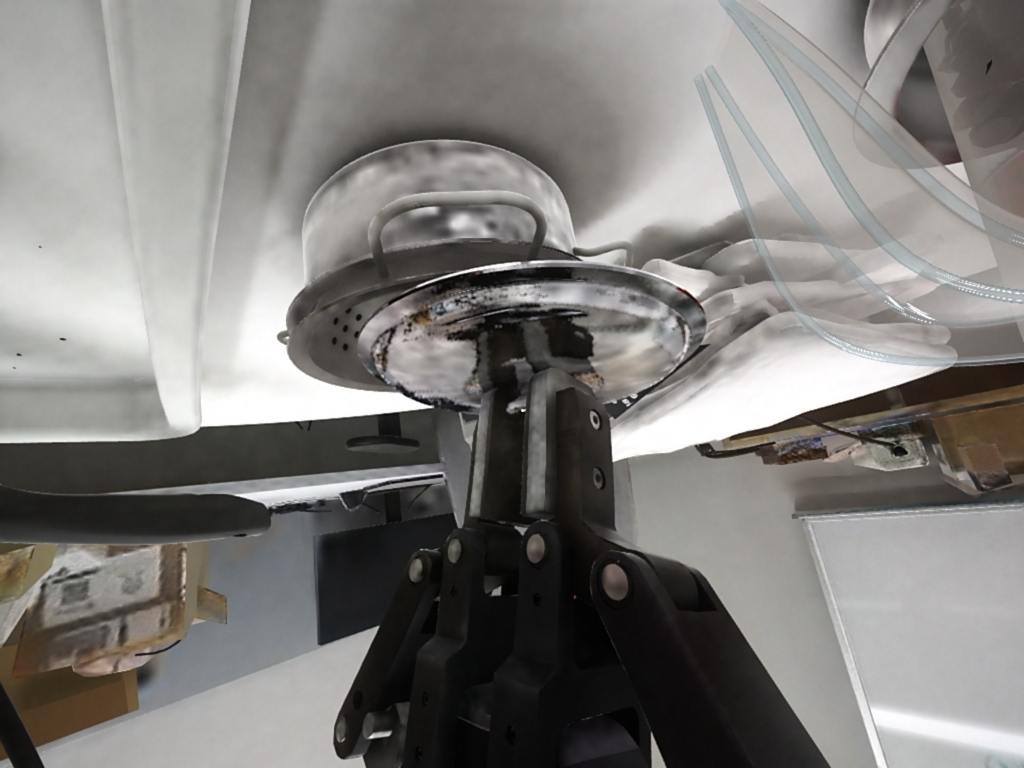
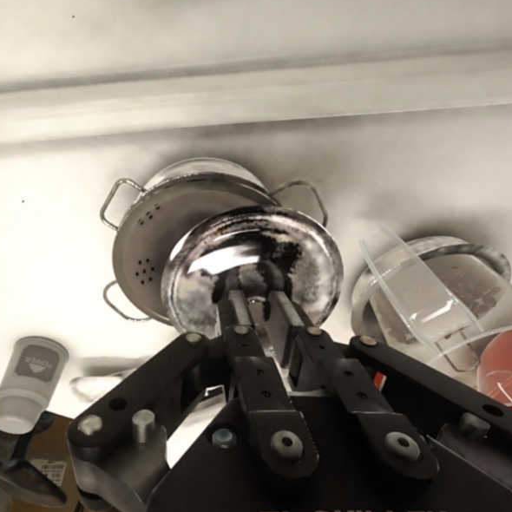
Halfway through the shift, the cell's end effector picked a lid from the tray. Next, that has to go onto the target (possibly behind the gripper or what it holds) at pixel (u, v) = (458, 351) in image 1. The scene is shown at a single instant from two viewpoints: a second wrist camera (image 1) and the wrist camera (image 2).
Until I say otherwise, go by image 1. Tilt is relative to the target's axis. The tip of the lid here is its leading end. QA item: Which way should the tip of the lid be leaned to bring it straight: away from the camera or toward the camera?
The tip should be leaned 5° toward the camera.
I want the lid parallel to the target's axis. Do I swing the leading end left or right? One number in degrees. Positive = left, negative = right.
6
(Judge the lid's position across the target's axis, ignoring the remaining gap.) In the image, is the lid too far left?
No
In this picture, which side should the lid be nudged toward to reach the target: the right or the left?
It should be nudged toward the left.
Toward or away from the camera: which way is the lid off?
Toward the camera
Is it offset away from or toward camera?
Toward
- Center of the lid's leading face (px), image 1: x=529, y=357
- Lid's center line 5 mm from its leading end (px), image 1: x=530, y=373
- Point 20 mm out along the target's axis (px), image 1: x=466, y=410
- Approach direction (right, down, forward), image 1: [-0.16, -0.96, 0.24]
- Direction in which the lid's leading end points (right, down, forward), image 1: [-0.05, -0.95, 0.32]
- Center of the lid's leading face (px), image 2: x=250, y=292
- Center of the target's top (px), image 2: x=205, y=270
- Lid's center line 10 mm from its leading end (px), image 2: x=253, y=303
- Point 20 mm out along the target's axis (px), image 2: x=207, y=295
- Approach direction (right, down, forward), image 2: [-0.03, -0.70, 0.71]
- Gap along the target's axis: 10 mm
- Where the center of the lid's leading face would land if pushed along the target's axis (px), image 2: x=248, y=281
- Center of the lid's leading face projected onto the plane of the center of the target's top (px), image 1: x=524, y=327
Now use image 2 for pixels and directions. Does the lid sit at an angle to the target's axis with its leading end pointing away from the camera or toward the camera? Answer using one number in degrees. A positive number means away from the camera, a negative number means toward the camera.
8
